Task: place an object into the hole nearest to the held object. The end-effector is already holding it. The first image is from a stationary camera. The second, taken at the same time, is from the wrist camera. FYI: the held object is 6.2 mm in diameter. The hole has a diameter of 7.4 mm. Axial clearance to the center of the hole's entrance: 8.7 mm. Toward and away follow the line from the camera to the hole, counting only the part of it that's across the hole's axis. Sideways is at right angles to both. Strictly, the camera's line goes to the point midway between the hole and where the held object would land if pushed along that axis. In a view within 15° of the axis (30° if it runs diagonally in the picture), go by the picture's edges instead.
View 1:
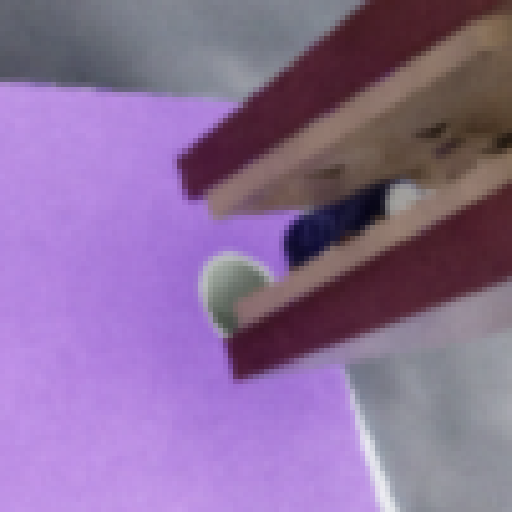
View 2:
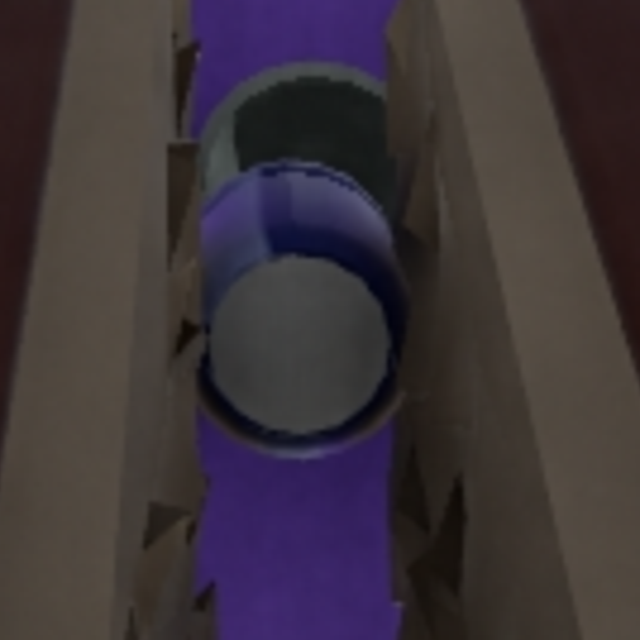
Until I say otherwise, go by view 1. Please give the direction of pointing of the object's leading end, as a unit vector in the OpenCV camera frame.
[-0.65, 0.32, 0.69]

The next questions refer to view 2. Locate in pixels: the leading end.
(290, 261)

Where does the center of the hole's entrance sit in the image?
(316, 185)

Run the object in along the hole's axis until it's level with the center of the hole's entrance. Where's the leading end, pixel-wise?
(320, 186)

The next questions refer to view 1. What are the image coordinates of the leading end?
(308, 256)

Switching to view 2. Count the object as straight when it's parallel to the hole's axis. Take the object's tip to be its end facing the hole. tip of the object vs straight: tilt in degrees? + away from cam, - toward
+8°

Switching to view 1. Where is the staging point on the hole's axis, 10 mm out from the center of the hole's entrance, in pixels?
(317, 248)

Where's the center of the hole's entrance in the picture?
(244, 302)

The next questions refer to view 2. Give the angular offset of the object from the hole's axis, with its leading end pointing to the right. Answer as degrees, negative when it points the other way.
-5

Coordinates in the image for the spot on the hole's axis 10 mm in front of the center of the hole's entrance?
(281, 272)

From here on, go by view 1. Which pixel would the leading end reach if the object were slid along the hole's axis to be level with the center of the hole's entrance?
(244, 303)
